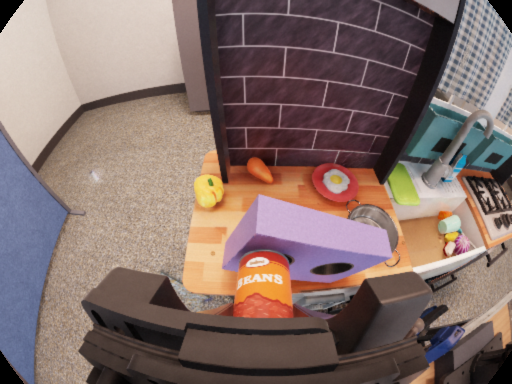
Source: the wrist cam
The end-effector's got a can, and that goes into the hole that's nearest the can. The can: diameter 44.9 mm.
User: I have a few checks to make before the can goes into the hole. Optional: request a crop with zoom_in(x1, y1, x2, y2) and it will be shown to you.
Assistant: zoom_in(190, 220, 310, 340)
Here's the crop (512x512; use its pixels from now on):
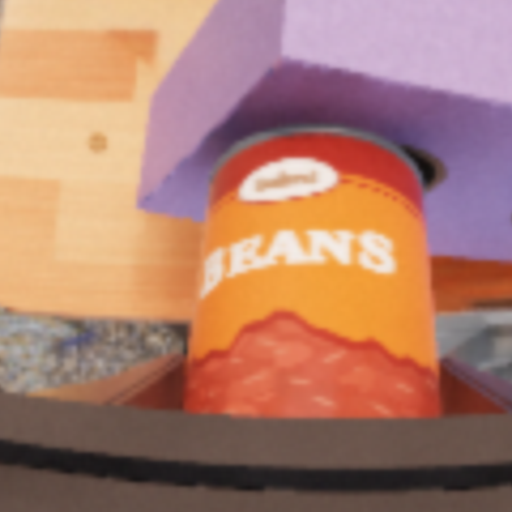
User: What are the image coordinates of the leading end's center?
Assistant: (315, 195)
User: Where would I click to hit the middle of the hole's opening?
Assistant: (333, 174)
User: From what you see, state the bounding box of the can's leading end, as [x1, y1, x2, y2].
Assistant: [208, 121, 423, 256]
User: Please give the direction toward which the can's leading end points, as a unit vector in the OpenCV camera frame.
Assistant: [0.04, -0.50, 0.86]
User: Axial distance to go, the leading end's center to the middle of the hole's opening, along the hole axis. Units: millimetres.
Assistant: 10 mm
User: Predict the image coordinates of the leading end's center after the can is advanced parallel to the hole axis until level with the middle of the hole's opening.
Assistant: (318, 151)
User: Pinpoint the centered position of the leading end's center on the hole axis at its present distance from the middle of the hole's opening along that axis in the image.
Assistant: (332, 215)
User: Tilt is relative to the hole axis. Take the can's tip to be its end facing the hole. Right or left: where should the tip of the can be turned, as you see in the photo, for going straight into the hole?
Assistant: right
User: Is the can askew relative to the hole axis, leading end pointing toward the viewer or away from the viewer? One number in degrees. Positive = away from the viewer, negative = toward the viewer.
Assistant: 22.7
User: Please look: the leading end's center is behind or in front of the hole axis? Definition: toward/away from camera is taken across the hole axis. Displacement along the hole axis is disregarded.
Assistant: In front
